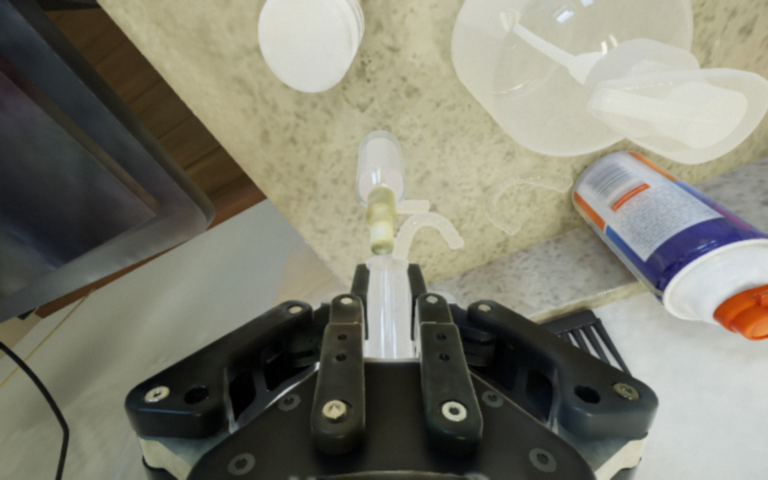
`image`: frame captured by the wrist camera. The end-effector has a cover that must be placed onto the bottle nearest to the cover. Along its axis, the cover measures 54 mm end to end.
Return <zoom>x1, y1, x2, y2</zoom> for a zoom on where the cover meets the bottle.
<zoom>300, 230, 450, 380</zoom>
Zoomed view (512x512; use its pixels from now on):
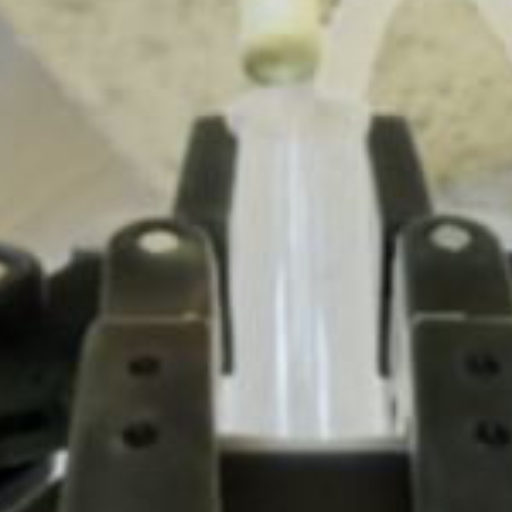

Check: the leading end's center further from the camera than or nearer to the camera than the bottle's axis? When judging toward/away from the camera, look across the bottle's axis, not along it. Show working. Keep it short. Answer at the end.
Leading end at (297, 112), bottle at (280, 62)
Gap along the axis ≈ 5.1 mm
Pushed straight on, it lands at (296, 90)
Its miss has a component of 28.2 px further from the camera
Scale that way ≈ 5.2 px/mm
Offset = 28.2 / 5.2 = 5.4 mm
Answer: Further

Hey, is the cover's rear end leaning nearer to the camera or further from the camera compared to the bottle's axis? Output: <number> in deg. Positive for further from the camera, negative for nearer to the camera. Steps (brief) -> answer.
If it were straight, the cover would be seen about 41° from end-on
It's seen about 66° from end-on
Its rear end leans 66 - 41 = 25° further from the camera, so its leading end points nearer to the camera
Answer: 25
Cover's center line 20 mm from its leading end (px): (300, 244)
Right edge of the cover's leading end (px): (370, 111)
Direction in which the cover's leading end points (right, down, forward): [-0.01, -0.88, 0.47]
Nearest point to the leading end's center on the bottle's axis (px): (280, 84)
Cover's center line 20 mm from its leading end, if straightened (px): (300, 211)
